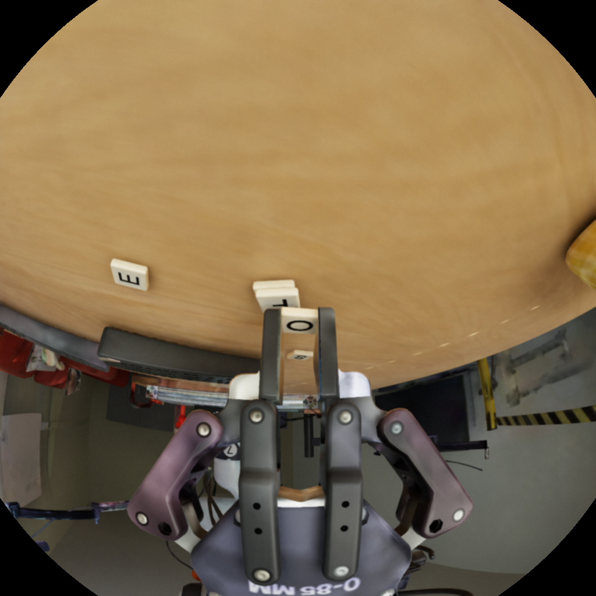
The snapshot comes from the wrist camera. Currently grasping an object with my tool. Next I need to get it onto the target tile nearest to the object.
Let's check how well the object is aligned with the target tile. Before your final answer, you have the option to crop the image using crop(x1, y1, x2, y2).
crop(200, 200, 360, 360)
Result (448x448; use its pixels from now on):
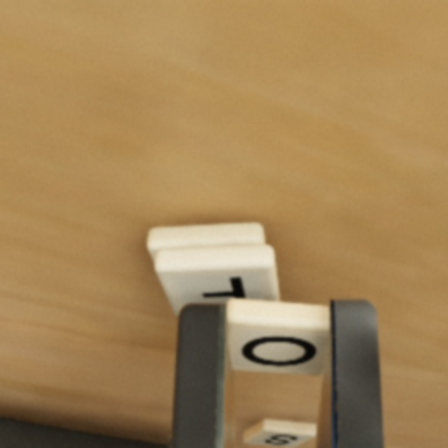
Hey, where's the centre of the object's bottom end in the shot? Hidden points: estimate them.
[278, 328]
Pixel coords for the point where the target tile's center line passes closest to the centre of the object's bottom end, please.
[219, 328]
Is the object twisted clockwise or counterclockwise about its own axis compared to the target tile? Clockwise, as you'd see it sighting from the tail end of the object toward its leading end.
Clockwise
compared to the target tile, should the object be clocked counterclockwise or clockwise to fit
counterclockwise
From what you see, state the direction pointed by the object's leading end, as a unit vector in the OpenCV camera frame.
[0.00, -0.85, 0.52]
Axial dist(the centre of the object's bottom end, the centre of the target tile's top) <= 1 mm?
No
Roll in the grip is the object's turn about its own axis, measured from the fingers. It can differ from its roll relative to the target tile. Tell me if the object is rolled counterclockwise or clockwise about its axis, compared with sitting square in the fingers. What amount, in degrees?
Clockwise, 9°
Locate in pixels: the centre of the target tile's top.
[220, 294]
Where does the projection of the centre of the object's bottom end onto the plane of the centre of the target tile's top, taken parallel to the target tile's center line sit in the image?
[278, 293]
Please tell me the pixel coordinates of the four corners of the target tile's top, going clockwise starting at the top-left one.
[151, 269], [274, 264], [280, 316], [174, 319]
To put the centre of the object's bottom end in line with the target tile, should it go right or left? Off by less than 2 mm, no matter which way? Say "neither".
Left
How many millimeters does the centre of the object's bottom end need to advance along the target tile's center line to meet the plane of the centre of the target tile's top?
6.1 mm
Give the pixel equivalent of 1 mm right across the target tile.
6.1
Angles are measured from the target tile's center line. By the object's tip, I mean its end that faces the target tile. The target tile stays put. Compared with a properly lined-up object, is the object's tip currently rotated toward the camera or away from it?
The tip is rotated 4° away from the camera.
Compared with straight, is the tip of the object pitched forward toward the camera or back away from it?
The tip is pitched back away from the camera.
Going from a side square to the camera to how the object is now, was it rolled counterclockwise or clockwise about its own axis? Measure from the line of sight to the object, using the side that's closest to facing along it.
Clockwise
